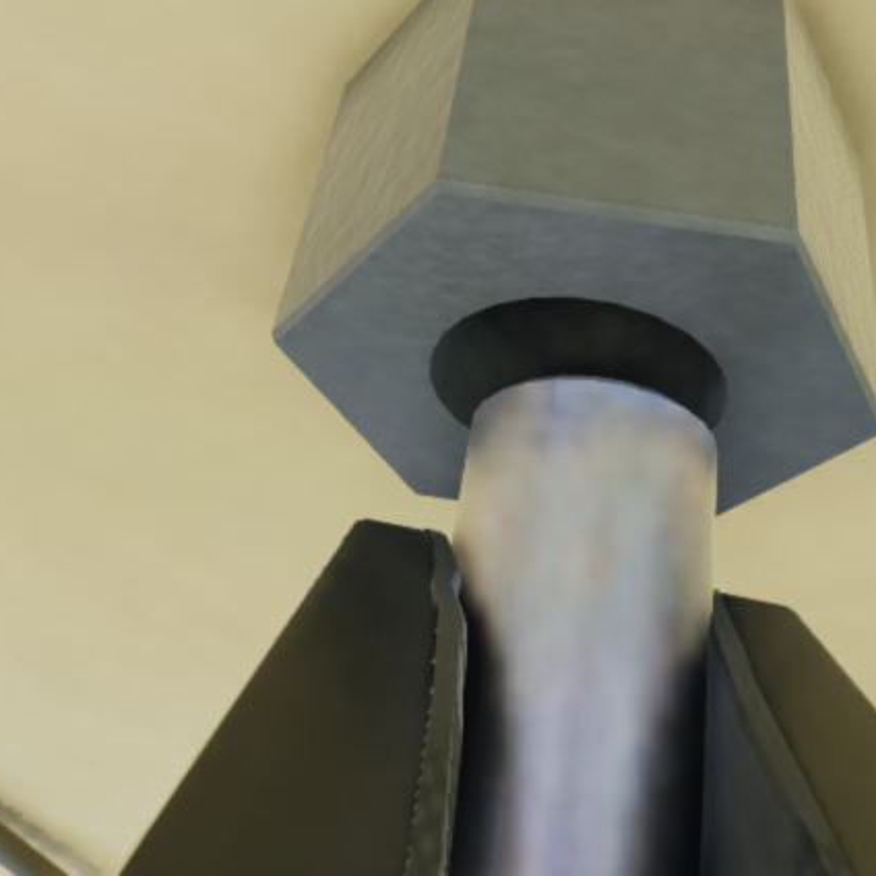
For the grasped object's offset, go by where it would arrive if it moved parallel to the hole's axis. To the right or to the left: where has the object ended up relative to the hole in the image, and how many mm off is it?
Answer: To the right, 1.0 mm
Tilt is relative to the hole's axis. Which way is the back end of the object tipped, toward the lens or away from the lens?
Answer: Away from the lens
